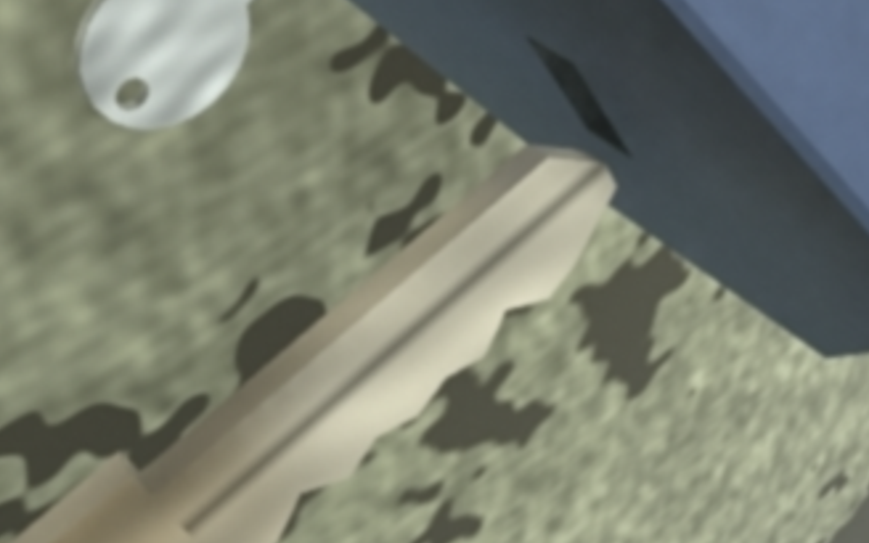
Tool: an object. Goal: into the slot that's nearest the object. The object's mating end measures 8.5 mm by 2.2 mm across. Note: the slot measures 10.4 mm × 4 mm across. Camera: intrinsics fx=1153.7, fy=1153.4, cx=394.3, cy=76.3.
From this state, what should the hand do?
Tilt the object's back end 6° right and 7° farther from the camera, pivoting on its leading end. Twist it 11° clockwise, as seen from its back end. Shift the object 0.34 cm left and 0.55 cm farther from the camera. Then guide it straight in.
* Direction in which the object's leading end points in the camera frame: [0.76, -0.62, 0.22]
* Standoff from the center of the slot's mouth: 0.35 cm
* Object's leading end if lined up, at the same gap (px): (545, 139)
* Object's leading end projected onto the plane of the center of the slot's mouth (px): (635, 120)
